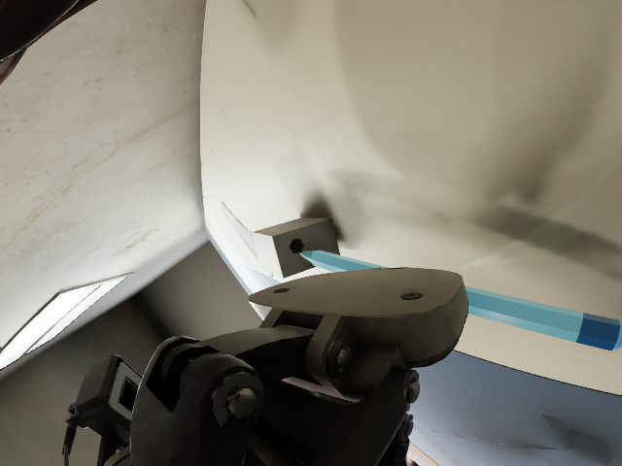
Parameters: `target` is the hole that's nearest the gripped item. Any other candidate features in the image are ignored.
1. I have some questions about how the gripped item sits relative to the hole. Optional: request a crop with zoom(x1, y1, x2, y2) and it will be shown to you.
zoom(260, 200, 360, 300)
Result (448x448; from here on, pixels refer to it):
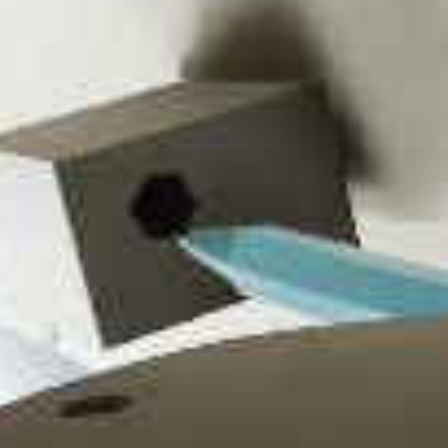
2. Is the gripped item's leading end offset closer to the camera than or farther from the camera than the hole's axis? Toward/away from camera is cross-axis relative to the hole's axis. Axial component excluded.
Closer
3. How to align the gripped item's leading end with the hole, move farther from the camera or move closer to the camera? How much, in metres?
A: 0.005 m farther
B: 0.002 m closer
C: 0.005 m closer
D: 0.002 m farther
D
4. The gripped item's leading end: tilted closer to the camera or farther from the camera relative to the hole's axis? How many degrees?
Closer, 13°
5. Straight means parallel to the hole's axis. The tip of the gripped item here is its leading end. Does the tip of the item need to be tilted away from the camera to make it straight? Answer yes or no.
yes
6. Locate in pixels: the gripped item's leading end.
(179, 237)
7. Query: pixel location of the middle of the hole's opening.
(164, 206)
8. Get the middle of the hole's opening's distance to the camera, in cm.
15.8 cm
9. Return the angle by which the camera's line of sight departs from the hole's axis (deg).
22°
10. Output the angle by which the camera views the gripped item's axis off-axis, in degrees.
36°
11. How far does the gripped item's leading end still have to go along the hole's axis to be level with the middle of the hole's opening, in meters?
0.011 m
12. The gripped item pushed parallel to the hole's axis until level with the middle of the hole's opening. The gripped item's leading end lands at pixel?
(144, 226)
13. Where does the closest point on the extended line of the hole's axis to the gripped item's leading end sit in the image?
(200, 215)
